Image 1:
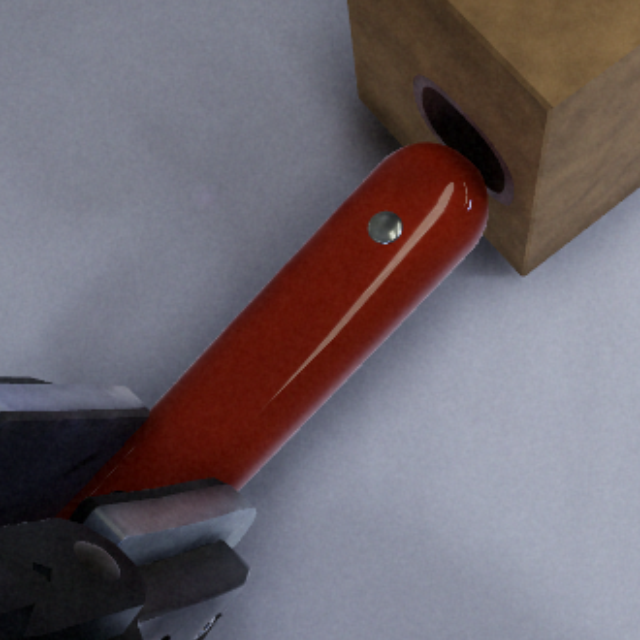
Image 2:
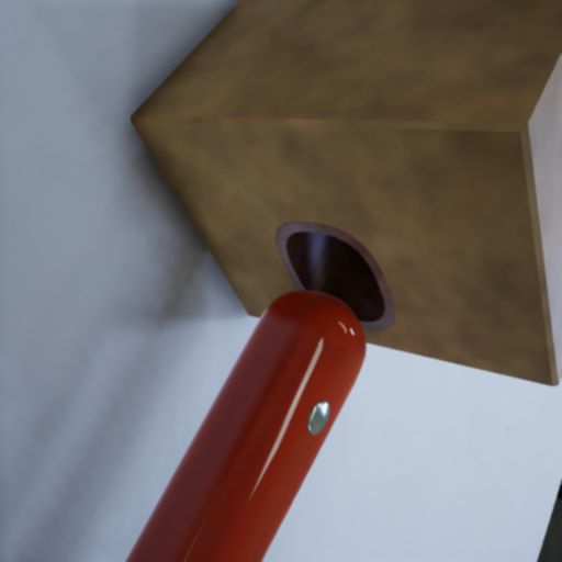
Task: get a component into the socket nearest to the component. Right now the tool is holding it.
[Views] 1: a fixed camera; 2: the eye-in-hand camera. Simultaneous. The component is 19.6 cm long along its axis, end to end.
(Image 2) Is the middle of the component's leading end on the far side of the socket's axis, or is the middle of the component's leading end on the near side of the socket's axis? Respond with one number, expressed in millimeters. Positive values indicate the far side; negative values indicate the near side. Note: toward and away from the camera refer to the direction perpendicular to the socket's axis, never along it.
2.7
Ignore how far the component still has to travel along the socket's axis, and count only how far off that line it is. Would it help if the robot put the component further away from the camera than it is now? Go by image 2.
No
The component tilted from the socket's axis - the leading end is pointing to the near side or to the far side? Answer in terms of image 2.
near side
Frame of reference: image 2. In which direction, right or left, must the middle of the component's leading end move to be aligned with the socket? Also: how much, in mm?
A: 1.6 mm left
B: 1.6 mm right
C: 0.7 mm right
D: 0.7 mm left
A
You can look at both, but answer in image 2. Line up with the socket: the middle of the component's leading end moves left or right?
left
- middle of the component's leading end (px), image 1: (467, 162)
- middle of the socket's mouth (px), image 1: (462, 140)
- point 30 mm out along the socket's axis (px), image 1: (296, 259)
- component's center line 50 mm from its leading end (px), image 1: (222, 421)
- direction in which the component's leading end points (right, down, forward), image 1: [0.66, -0.71, 0.26]
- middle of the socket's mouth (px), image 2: (335, 279)
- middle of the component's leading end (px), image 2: (335, 301)
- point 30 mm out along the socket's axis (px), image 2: (228, 459)
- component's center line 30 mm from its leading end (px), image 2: (232, 489)
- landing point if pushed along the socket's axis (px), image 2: (340, 293)
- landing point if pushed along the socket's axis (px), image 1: (476, 156)
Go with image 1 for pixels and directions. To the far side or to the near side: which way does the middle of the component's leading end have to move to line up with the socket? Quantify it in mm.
far side, 1.0 mm
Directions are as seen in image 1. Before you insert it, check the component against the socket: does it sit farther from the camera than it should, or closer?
Closer
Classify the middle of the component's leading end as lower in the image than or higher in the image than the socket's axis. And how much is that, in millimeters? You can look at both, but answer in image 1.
lower, 3.1 mm
